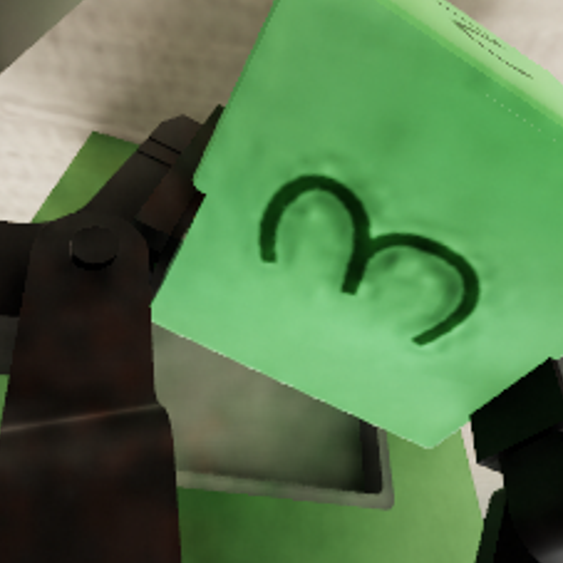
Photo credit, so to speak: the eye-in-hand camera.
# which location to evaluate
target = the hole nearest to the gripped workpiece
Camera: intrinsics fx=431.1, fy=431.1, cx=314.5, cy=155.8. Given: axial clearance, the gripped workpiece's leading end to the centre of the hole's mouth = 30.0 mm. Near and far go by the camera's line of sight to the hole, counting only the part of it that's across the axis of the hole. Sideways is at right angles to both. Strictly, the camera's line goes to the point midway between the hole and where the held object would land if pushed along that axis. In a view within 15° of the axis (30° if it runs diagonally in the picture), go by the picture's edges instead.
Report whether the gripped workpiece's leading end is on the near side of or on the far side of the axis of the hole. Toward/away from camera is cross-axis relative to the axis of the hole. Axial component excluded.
Far side

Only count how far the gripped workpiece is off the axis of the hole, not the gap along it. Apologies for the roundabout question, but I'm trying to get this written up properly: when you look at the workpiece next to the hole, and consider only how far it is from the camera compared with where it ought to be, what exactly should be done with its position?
Move it closer to the camera

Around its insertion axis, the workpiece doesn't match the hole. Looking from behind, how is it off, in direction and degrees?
Clockwise by 10°

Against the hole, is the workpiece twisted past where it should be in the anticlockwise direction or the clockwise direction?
clockwise

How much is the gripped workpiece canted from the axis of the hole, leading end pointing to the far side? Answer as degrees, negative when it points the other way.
-7

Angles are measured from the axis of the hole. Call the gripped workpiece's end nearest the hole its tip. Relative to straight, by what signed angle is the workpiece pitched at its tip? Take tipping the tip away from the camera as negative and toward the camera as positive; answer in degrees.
+7°

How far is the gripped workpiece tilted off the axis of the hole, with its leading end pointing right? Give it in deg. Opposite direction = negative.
-5

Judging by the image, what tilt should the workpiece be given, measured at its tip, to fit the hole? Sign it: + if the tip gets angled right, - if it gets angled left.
5°

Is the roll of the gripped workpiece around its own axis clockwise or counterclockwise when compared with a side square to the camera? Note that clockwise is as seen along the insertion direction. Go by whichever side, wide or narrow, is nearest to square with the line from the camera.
Counterclockwise

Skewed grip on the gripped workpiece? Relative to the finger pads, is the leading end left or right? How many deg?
Left, 3°

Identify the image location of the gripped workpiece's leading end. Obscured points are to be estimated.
[309, 269]

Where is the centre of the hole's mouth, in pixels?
[262, 337]

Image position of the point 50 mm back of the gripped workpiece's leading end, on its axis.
[426, 133]

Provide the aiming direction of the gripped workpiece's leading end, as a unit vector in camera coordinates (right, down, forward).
[-0.51, 0.72, 0.47]

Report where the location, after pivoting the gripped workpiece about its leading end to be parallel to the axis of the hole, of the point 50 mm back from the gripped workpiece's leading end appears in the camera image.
[403, 131]

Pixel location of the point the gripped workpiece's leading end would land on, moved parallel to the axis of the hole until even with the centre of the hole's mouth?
[272, 324]
